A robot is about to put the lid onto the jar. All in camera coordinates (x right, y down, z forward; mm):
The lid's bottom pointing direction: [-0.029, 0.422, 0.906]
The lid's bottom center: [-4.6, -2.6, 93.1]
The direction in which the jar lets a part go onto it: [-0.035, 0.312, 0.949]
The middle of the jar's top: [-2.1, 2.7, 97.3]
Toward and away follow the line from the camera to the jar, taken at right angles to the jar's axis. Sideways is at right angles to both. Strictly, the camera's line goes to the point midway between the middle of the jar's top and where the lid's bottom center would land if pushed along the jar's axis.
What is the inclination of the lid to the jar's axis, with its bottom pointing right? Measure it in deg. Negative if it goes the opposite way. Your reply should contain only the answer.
0
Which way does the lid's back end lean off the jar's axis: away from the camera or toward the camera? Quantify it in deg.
Away, 7°
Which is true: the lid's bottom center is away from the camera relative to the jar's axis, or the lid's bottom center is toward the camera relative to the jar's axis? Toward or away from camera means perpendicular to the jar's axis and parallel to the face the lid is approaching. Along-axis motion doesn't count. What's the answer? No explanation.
Away
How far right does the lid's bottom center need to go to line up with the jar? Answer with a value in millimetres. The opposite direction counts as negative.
2.7
